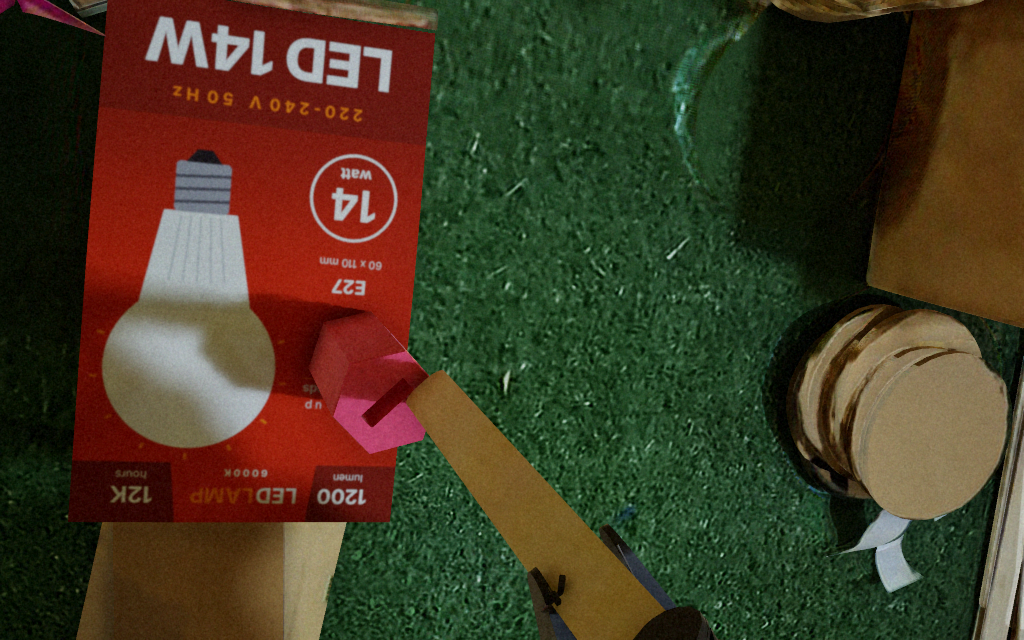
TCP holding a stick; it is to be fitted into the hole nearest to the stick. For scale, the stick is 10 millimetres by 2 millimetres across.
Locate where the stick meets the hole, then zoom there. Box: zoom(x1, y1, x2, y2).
zoom(320, 280, 510, 470)
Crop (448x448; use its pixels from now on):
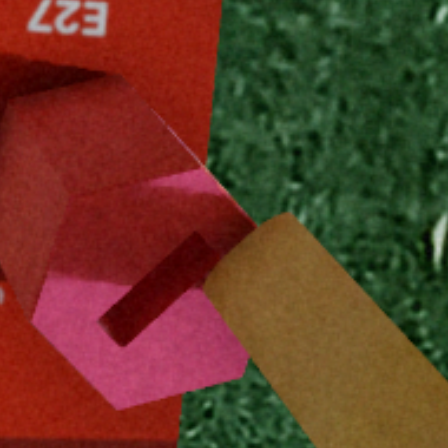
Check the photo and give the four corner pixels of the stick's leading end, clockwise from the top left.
(201, 276), (277, 208), (292, 225), (216, 292)
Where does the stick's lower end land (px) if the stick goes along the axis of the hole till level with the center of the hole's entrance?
(245, 248)
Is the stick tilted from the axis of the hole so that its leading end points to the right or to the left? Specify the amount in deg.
1 deg left
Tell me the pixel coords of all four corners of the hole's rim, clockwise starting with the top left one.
(95, 321), (195, 230), (222, 258), (122, 349)
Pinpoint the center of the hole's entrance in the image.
(158, 289)
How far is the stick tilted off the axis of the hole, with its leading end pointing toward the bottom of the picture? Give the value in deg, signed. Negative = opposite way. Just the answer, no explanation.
-1
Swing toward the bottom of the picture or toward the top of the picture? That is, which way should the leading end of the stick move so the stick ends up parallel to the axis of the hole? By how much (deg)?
1 deg down
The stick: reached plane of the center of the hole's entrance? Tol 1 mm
yes
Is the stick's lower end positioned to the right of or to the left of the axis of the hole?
right
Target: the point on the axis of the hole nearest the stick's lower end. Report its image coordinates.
(160, 292)
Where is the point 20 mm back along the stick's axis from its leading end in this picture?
(305, 321)
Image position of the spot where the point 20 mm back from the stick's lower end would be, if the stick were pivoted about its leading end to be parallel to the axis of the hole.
(302, 316)
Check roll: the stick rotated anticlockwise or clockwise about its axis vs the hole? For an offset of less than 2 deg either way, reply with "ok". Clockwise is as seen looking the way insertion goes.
ok
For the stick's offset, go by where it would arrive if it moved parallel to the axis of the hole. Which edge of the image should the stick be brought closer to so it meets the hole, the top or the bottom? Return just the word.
bottom
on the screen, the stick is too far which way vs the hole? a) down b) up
b
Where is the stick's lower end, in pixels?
(246, 250)
